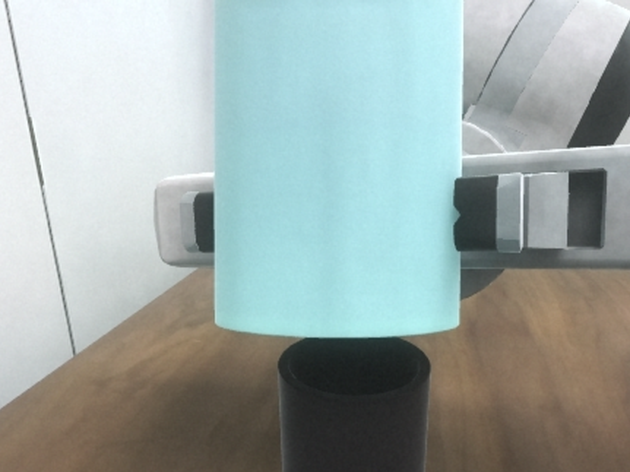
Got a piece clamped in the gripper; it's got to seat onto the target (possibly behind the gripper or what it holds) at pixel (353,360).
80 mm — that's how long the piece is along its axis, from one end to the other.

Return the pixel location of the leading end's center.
[336, 320]
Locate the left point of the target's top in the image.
[277, 360]
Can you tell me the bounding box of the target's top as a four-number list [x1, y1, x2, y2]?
[277, 329, 431, 400]
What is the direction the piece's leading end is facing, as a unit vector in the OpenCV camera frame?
[0.00, 1.00, 0.04]
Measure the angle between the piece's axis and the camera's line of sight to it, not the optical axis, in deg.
83
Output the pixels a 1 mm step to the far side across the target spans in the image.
1.6
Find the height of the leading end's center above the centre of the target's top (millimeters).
16.1
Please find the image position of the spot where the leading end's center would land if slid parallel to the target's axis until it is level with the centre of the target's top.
[336, 374]
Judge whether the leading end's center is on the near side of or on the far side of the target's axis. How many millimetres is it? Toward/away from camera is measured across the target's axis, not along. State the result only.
8.6 mm to the near side
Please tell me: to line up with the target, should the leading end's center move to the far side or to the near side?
Far side
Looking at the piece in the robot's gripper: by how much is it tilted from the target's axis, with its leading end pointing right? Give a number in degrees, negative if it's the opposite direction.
-1
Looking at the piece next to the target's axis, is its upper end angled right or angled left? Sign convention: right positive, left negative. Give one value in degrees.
1
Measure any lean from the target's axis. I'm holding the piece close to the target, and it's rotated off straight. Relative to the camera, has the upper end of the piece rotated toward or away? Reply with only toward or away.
away
